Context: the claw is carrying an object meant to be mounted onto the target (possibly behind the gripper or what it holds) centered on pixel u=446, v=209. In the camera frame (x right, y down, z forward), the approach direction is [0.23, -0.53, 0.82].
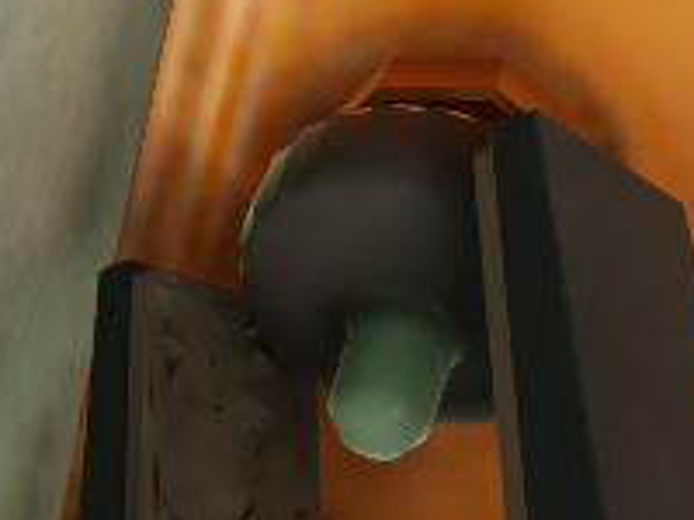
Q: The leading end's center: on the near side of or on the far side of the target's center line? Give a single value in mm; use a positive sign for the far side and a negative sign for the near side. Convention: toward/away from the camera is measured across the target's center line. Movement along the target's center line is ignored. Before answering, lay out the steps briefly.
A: Leading end at [433, 240], target at [446, 209]
Gap along the axis ≈ 6.1 mm
Pushed straight on, it lands at [443, 208]
Its miss has a component of 0.7 px to the near side
Scale that way ≈ 8.03 px/mm
Offset = 0.7 / 8.03 = 0.1 mm
Answer: -0.1
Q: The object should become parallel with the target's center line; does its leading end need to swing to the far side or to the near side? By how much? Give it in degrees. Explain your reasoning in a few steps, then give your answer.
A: If it were straight, the object would be seen about 35° from end-on
It's seen about 47° from end-on
Its back end leans 47 - 35 = 12° to the far side, so its leading end points to the near side
Answer: Far side, 12°
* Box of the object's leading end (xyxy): [261, 98, 616, 359]
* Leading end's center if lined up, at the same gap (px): [436, 242]
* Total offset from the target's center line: 0.4 mm
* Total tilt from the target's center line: 11°
